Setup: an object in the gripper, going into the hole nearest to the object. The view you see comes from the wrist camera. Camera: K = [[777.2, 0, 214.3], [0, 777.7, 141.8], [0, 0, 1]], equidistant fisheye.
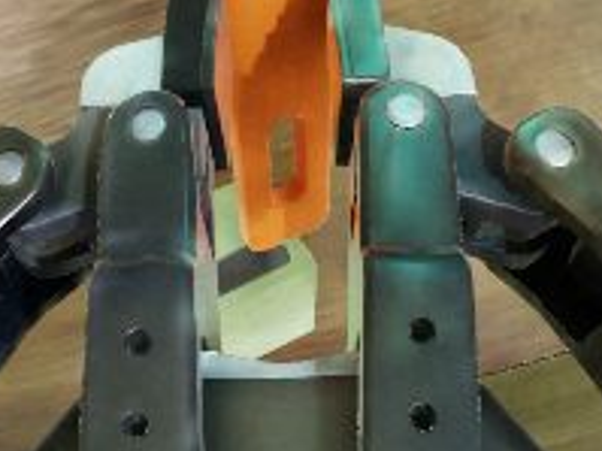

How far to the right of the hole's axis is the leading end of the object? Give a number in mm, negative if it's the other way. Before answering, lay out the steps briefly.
Leading end at (285, 232), hole at (237, 269)
Gap along the axis ≈ 18.8 mm
Pushed straight in, it lands at (286, 265)
Its miss has a component of 49.8 px to the right
Scale that way ≈ 4.0 px/mm
Offset = 49.8 / 4.0 = 12.4 mm
Answer: 12.4

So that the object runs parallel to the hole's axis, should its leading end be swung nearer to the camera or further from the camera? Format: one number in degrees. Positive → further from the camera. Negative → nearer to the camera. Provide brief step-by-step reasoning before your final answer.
Leading end at (285, 232)
50 mm back along its center line: (277, 73)
If it were straight, that would be at (281, 102)
The difference has a component of 30.7 px further from the camera
At about 4.5 px/mm, that's 30.7 / 4.5 = 6.8 mm
Its tail end leans asin(6.8 / 50) = 8° that way, so its leading end points nearer to the camera
Answer: 8

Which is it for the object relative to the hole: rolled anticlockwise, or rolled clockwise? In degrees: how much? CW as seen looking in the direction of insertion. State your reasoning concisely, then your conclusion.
Across its leading end, its midline runs from (250, 247) to (320, 216)
Matched to the hole, that would run from (250, 248) to (320, 216)
So it's rolled about 1° clockwise
Answer: 1 degree clockwise
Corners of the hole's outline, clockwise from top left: (189, 275), (269, 237), (284, 262), (203, 302)
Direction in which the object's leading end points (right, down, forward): [0.10, 0.66, 0.75]
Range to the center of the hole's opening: 19.5 cm
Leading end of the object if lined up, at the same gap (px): (231, 235)
